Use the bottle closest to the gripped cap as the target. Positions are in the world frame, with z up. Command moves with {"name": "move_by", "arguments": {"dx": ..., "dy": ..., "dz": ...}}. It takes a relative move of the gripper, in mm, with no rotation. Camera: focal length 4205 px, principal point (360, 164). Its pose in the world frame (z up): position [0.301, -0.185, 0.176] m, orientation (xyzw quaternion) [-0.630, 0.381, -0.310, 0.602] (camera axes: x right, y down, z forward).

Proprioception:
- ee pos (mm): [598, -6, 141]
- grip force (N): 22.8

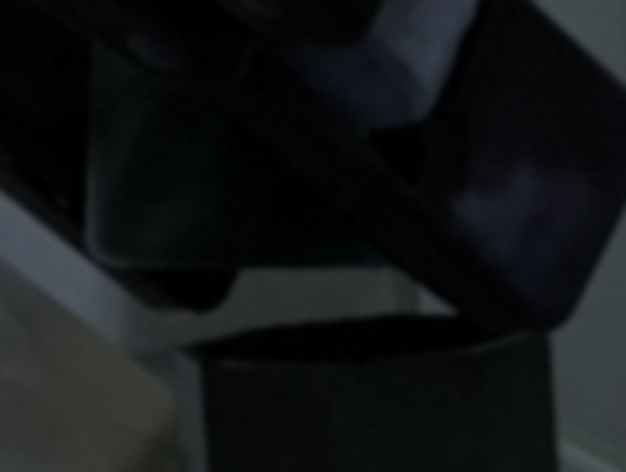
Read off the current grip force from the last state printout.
22.8 N
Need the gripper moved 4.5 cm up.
{"name": "move_by", "arguments": {"dx": 0, "dy": 0, "dz": 45}}
